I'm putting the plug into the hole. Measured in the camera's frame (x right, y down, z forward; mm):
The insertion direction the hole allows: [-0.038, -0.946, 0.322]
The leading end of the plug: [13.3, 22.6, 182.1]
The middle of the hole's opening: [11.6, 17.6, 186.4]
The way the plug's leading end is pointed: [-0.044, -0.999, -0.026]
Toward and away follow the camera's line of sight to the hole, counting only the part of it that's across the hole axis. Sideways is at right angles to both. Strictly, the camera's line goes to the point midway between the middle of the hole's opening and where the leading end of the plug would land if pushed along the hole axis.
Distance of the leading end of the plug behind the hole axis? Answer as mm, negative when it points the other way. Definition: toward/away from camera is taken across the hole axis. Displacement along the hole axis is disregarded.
-2.3
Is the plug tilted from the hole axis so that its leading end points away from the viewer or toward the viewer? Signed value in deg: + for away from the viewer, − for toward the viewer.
-20
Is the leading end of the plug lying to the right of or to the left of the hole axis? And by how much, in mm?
1.7 mm right
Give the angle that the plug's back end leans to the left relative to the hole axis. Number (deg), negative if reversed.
1
